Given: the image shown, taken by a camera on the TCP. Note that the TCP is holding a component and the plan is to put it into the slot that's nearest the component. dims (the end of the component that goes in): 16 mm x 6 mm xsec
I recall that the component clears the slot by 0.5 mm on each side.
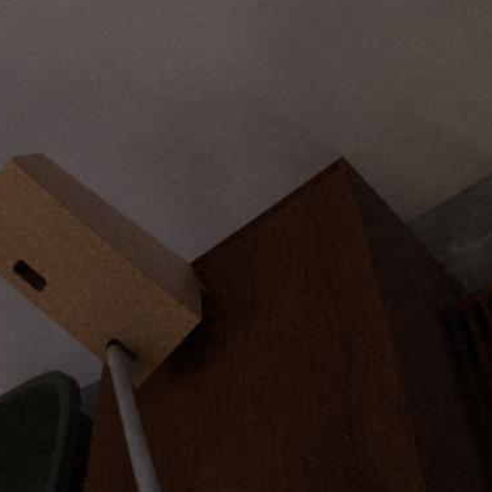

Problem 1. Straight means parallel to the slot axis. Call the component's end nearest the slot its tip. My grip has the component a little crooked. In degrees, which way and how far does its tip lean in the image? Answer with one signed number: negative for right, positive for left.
14°
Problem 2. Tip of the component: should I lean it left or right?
Right.
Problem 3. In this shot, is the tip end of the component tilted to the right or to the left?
It's tilted to the left.
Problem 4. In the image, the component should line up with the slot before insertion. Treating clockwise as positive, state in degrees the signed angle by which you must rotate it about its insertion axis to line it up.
-5°
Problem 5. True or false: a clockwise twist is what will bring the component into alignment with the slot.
False
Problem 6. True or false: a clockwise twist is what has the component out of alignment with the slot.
True
